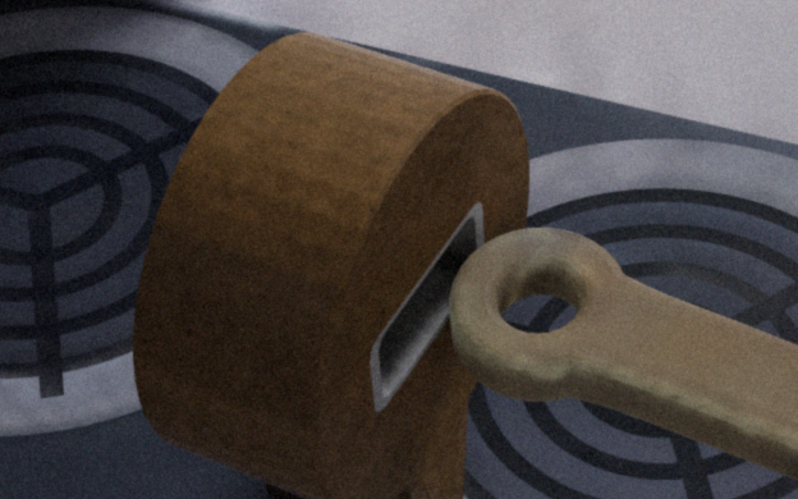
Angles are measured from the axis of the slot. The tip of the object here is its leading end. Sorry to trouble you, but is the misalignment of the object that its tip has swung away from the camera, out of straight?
No

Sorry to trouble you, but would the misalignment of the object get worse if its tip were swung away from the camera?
No

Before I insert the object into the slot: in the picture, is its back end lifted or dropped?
Dropped

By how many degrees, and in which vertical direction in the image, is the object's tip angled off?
3° up

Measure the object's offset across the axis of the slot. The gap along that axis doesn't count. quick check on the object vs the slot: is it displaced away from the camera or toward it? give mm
away from the camera, 7.1 mm

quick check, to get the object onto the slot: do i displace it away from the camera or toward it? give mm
toward the camera, 7.1 mm

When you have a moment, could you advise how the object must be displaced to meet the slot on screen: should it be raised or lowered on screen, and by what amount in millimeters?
Lowered, 5.2 mm
